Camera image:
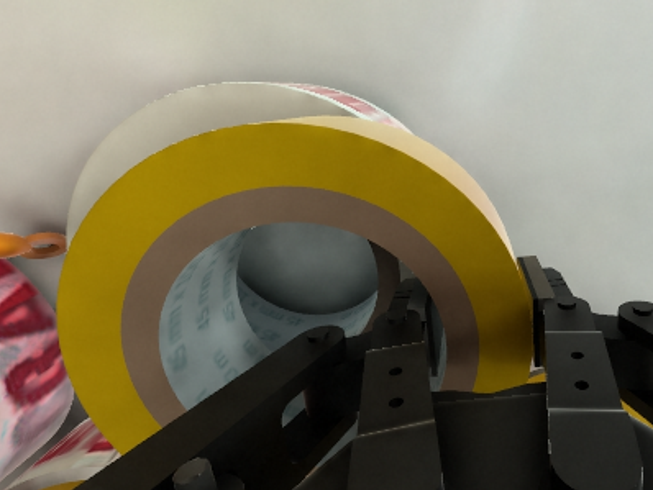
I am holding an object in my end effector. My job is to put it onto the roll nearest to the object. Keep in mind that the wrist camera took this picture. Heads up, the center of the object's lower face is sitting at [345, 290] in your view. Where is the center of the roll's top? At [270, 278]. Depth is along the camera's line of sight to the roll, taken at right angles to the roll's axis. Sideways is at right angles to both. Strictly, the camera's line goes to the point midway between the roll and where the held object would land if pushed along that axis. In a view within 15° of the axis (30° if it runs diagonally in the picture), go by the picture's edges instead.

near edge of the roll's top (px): [384, 133]
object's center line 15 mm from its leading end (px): [334, 309]
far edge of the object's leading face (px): [249, 406]
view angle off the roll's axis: 33 degrees
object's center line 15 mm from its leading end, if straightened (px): [334, 310]
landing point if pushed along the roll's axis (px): [347, 288]
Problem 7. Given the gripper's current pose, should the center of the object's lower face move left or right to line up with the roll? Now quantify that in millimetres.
left, 24 mm
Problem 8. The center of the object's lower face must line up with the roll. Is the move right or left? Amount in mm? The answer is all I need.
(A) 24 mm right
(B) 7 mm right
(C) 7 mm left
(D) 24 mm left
D
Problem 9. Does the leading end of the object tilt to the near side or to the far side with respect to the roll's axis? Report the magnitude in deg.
far side, 1 degree
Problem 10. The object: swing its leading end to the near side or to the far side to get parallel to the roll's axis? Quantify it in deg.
near side, 1 degree
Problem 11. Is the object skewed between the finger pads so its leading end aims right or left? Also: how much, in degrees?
0 degrees
